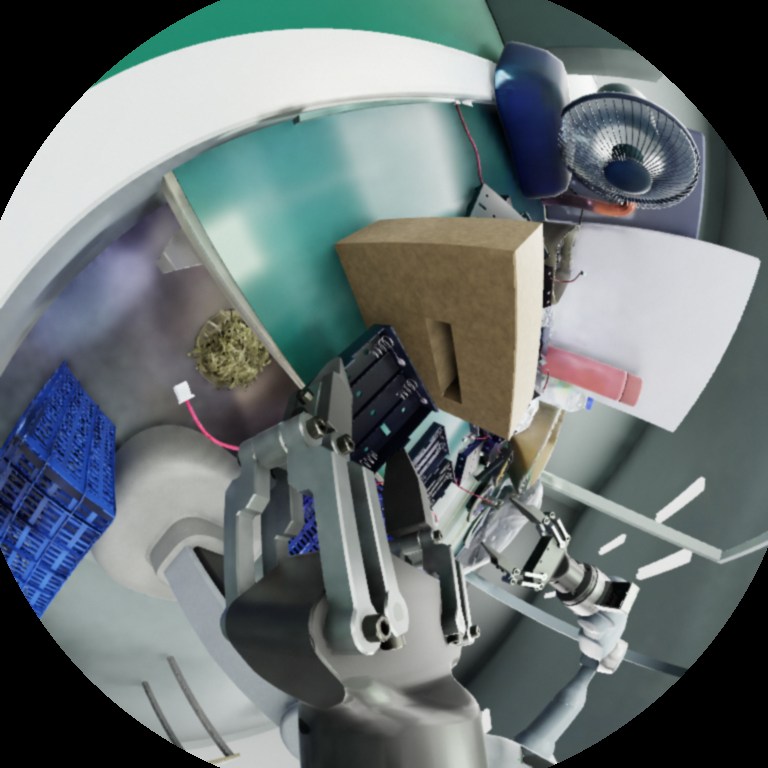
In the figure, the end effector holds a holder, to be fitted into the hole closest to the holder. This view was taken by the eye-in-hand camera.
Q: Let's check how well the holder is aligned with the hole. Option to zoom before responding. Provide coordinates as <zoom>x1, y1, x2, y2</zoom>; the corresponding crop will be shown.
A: <zoom>260, 240, 500, 480</zoom>
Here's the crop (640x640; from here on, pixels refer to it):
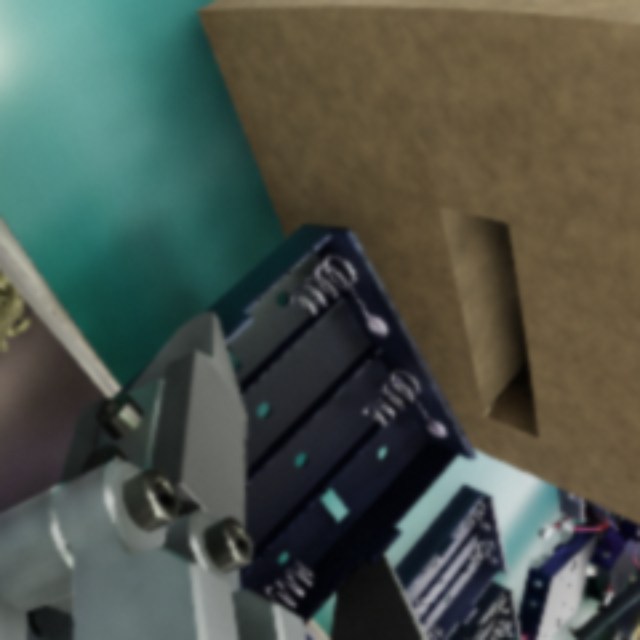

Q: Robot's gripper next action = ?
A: Swing the holder's back end 6 degrees closer to the camera, pivoting on its leading end. Turn it 13 degrees clockwise, as seen from its back end. Shift the holder 13 mm right and 1 mm farther from the camera. Then slide it straight in.
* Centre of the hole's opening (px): (495, 333)
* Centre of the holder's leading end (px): (399, 345)
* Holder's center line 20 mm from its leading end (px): (334, 412)
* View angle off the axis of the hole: 55 degrees
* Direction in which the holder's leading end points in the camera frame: [0.67, -0.68, 0.30]
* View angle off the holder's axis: 67 degrees
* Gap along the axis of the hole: 19 mm
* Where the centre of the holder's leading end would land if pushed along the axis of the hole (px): (451, 290)
